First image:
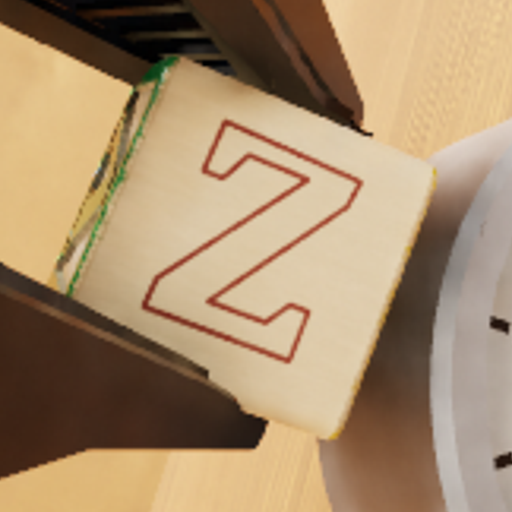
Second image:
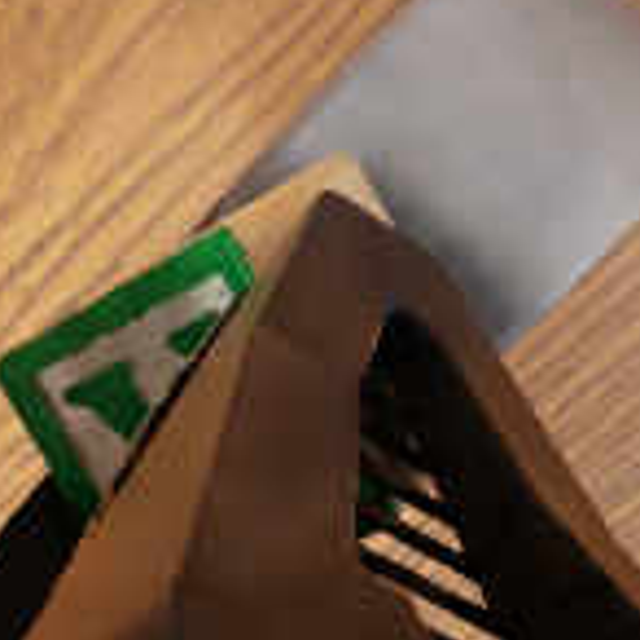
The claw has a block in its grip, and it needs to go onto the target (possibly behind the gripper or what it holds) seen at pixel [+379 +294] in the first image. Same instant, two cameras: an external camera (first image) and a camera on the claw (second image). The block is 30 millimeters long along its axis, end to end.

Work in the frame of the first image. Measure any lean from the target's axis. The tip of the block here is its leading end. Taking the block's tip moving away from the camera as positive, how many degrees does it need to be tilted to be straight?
3.1°

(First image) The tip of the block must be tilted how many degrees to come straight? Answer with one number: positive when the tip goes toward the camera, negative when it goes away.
-3.1°

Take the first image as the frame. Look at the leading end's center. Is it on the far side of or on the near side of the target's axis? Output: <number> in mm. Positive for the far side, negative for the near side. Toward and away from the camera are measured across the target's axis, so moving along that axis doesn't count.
-1

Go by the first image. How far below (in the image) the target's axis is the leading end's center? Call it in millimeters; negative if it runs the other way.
0

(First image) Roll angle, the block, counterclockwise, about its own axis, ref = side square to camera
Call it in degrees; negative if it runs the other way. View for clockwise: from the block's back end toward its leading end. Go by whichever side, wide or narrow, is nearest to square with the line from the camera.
-1.1

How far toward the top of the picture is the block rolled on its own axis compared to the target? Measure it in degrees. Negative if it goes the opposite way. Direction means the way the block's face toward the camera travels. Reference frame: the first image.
-15.0

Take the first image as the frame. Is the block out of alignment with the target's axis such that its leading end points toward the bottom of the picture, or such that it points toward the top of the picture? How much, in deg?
0.4 degrees down

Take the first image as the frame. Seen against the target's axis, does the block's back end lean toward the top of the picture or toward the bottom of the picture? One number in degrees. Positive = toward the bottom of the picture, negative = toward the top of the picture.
-0.4
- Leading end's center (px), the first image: (351, 285)
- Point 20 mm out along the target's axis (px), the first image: (220, 232)
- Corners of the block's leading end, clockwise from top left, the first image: (361, 160), (445, 168), (338, 447), (273, 383)
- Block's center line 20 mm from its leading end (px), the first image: (187, 221)
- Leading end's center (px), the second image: (310, 333)
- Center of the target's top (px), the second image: (321, 315)
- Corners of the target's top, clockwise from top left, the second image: (262, 154), (483, 372), (377, 469), (168, 260)
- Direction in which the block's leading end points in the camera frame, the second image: [0.36, -0.27, 0.89]
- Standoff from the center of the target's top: 4 mm
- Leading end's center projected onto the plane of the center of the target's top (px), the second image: (322, 320)
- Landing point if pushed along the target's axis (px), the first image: (380, 296)
